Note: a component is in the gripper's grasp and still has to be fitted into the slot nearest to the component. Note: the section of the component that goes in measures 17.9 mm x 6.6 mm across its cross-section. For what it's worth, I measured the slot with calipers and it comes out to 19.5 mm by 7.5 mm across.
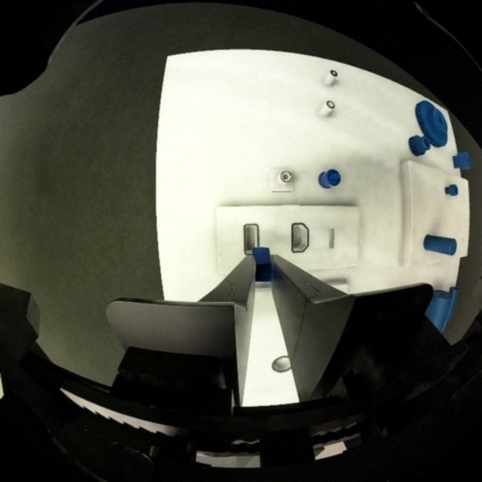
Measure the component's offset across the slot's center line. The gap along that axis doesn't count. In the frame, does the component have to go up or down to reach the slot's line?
It has to go up in the frame.

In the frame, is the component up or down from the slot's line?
It's down from the line in the frame.

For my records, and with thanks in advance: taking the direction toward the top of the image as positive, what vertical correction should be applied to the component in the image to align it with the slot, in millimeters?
+11 mm

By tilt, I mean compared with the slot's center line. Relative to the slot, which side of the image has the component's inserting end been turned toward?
Right

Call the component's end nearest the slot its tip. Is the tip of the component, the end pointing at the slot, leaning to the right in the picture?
Yes

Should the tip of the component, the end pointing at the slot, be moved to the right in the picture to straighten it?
No

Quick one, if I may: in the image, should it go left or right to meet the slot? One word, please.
left

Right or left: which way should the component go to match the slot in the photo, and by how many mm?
Left, 3 mm
